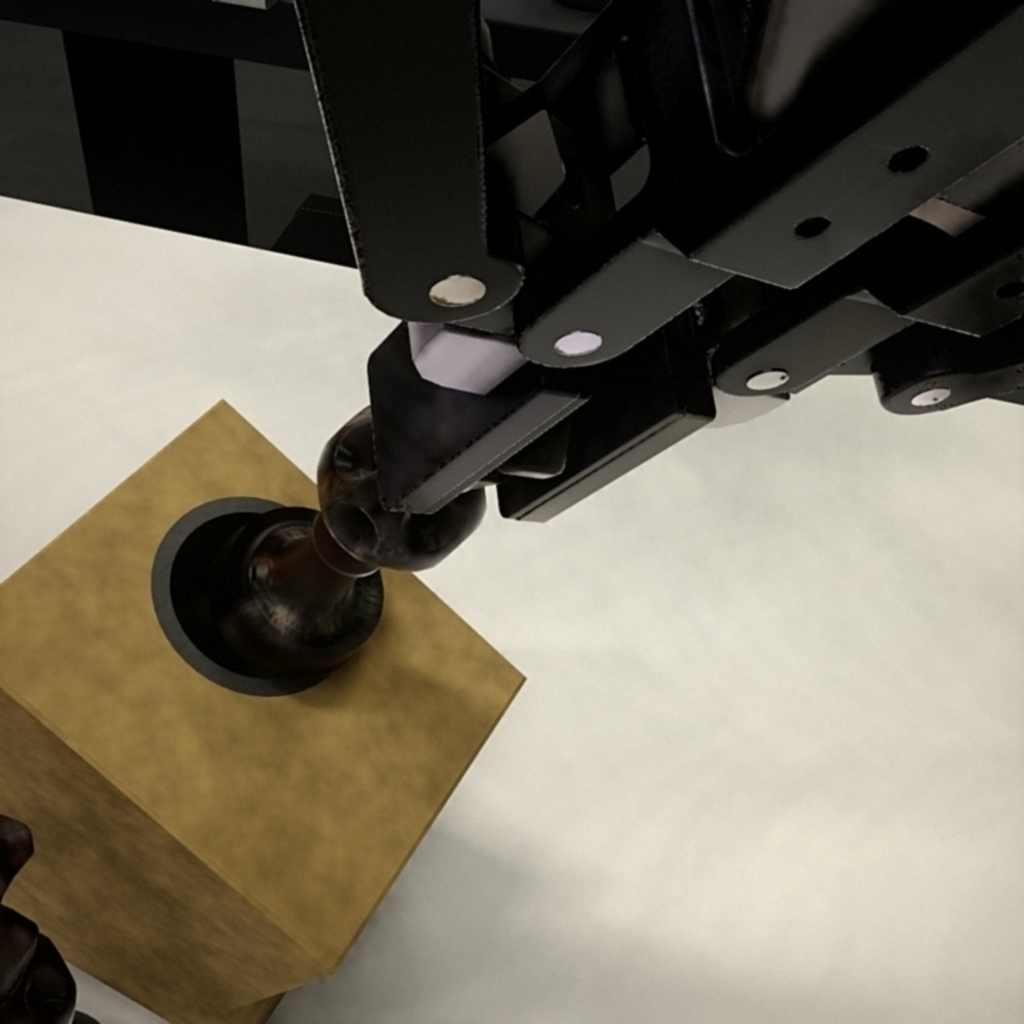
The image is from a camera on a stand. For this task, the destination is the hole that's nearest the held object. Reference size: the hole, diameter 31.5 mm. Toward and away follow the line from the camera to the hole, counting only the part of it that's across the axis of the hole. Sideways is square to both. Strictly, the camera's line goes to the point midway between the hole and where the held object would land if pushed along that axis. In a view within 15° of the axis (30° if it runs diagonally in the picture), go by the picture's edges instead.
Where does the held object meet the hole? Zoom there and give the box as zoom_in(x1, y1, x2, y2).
zoom_in(10, 420, 380, 790)
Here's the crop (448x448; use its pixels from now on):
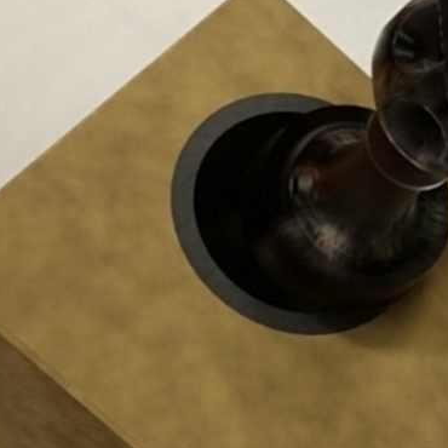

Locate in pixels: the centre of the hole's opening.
(302,209)

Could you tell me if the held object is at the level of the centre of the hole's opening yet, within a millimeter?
Yes

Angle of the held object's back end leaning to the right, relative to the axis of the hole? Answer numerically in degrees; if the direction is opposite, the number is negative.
0.5

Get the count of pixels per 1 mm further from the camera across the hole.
6.1

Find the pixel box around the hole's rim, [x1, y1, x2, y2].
[194, 111, 403, 313]

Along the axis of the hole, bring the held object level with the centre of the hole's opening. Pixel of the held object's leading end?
(336,220)

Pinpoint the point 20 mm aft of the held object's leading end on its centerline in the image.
(394,163)

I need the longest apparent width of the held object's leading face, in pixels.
207

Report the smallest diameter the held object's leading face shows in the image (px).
178

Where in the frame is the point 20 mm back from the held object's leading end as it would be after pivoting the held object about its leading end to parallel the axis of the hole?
(393,162)

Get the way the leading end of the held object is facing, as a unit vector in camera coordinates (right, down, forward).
[-0.52, 0.43, 0.73]
